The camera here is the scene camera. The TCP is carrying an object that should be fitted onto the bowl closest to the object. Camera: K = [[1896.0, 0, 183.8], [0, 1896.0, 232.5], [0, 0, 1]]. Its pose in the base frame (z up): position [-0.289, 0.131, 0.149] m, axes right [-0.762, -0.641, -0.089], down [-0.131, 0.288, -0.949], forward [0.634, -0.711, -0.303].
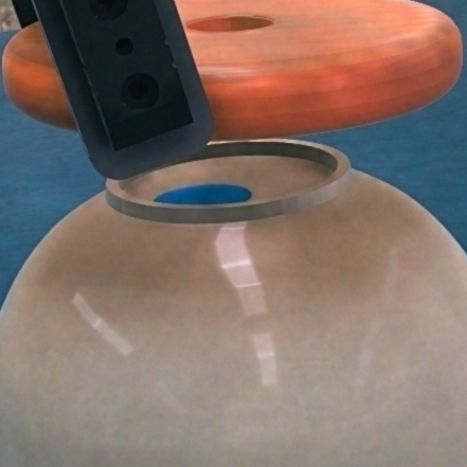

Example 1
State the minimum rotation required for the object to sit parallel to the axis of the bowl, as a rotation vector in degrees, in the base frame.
[-3, 1, 0]
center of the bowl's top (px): (227, 171)

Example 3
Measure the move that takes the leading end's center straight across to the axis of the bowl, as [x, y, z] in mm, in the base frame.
[11.7, -10.1, 0.0]
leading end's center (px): (233, 93)
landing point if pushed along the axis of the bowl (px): (241, 191)

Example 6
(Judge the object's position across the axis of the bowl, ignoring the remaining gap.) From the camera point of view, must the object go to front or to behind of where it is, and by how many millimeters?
To behind, 15.3 mm

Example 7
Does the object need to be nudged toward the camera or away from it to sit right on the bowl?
Away from it

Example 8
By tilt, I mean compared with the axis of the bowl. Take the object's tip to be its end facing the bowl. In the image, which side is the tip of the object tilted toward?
Left

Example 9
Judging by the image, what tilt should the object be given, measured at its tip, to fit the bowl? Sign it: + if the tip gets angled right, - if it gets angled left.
2°
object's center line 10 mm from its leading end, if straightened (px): (228, 42)

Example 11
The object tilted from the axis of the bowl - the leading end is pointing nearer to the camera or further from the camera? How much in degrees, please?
nearer, 1 degree

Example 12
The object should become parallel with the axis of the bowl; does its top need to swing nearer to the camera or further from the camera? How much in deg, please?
nearer, 1 degree

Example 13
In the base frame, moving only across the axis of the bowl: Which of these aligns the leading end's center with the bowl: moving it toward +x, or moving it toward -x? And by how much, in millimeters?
+x, 11.7 mm

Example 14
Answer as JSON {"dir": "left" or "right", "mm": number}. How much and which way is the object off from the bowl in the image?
{"dir": "right", "mm": 2.4}
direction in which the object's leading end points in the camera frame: [0.05, 0.96, 0.28]
